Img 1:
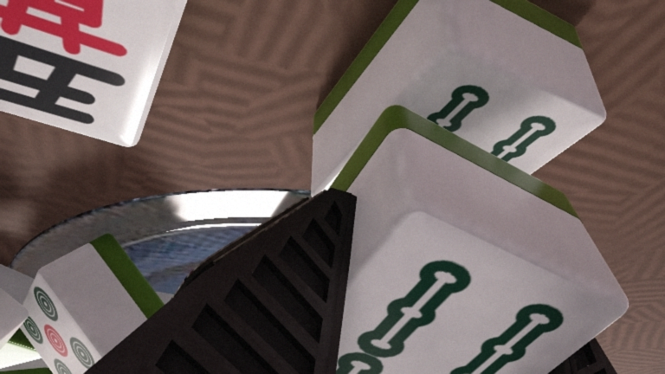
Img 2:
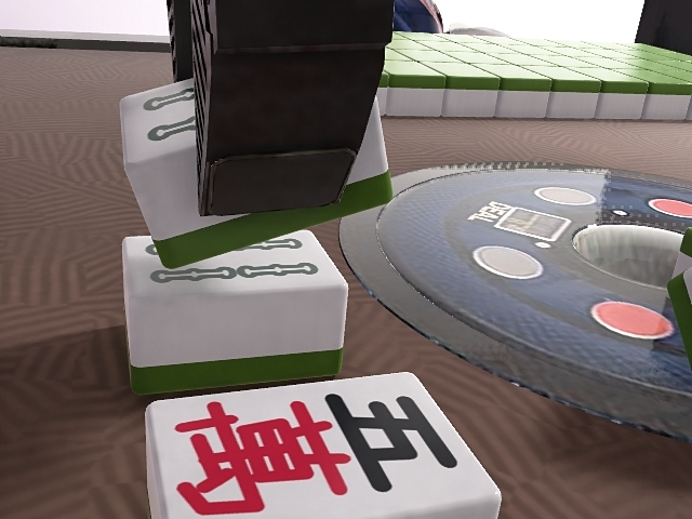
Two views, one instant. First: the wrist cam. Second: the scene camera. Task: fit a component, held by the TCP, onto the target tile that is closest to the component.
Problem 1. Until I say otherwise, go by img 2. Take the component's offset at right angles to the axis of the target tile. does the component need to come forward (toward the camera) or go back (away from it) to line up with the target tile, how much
back, 7 mm
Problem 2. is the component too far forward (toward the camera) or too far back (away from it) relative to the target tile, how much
too far forward, 7 mm
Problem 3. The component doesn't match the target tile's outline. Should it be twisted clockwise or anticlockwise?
anticlockwise
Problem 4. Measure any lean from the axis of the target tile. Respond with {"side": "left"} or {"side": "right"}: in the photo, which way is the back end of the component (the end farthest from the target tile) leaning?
{"side": "left"}
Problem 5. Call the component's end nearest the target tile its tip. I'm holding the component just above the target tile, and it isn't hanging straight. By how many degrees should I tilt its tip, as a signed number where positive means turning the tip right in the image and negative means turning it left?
-16°
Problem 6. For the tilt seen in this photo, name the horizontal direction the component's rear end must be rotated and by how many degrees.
Right, 16°
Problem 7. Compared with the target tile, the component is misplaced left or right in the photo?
Right
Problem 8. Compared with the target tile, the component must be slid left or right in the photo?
Left
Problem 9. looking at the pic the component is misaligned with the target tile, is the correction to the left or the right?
to the left
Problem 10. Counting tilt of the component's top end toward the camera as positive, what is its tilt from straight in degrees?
11°
